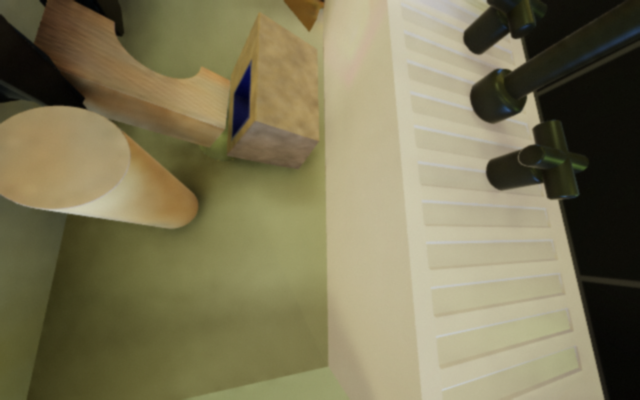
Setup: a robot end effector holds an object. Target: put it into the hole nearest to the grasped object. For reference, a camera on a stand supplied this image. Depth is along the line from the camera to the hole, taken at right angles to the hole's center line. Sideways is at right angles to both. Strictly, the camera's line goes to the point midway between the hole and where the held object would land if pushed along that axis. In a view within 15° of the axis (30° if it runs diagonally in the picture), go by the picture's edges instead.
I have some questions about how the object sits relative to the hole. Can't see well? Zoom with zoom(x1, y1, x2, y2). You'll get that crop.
zoom(0, 0, 300, 300)
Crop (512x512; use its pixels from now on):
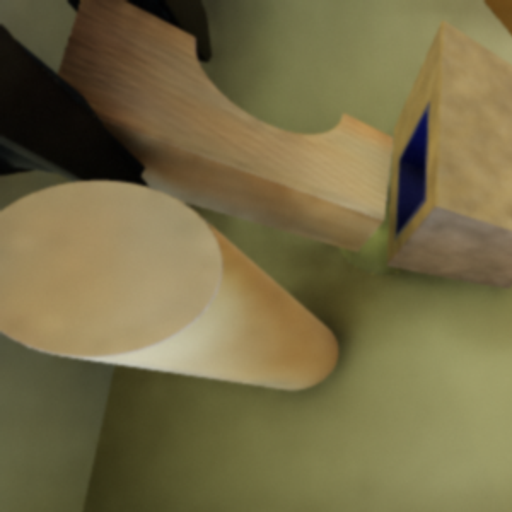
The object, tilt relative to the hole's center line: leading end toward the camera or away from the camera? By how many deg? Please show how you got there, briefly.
If it were straight, the object would be seen about 81° from end-on
It's seen about 78° from end-on
Its back end leans 81 - 78 = 3° toward the camera, so its leading end points away from the camera
Answer: Away, 3 deg
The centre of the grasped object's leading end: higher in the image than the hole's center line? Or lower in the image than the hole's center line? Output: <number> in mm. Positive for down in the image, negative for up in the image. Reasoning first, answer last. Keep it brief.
Leading end at (374, 198), hole at (410, 177)
Gap along the axis ≈ 10.3 mm
Pushed straight in, it lands at (406, 208)
Its miss has a component of 31.2 px down in the image
Scale that way ≈ 2.96 px/mm
Offset = 31.2 / 2.96 = 10.5 mm
Answer: 10.5
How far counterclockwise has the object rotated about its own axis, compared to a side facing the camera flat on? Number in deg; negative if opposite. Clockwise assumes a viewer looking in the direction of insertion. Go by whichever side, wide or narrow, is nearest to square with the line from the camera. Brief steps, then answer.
Across its leading end, its midline runs from (370, 238) to (379, 161)
Square to the camera, that would run from (364, 240) to (385, 154)
So it's rolled about 31° counterclockwise
Answer: 31
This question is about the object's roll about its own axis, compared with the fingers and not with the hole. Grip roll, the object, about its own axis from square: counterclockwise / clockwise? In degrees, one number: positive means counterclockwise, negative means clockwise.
-2
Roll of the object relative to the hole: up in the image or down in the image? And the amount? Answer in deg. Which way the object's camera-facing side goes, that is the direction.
Up, 1 deg
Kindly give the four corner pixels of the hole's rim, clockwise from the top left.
(427, 108), (424, 198), (396, 235), (400, 160)
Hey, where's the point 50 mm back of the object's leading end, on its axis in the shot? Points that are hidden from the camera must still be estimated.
(158, 115)
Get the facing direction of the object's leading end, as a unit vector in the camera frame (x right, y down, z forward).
[0.74, 0.14, 0.66]
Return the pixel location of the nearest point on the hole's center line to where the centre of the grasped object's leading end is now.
(379, 165)
